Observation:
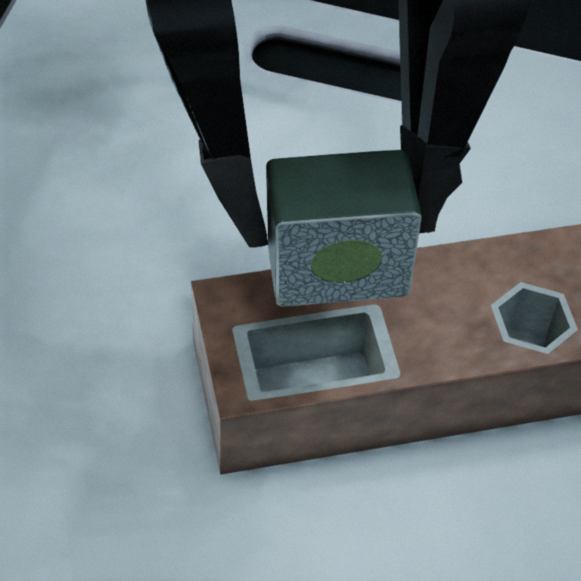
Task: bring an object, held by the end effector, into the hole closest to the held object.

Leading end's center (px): (338, 273)
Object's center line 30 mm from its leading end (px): (344, 203)
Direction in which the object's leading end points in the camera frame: [-0.03, 0.59, 0.80]
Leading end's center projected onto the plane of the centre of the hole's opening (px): (327, 366)
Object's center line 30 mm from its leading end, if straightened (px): (345, 203)

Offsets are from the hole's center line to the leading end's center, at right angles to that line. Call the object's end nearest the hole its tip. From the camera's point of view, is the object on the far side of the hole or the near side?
The near side

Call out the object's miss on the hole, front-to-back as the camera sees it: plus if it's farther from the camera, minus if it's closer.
-5.1 mm

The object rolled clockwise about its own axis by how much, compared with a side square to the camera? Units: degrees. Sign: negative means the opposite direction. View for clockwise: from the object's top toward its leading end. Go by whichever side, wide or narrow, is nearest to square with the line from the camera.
-12

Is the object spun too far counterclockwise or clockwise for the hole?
Clockwise

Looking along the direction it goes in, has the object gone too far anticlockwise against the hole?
No

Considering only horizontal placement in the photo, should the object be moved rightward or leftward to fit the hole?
It should be moved leftward.

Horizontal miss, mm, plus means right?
4.1 mm

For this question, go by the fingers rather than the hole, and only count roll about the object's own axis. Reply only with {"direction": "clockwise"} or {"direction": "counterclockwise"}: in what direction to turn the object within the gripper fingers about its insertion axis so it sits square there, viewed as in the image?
{"direction": "counterclockwise"}
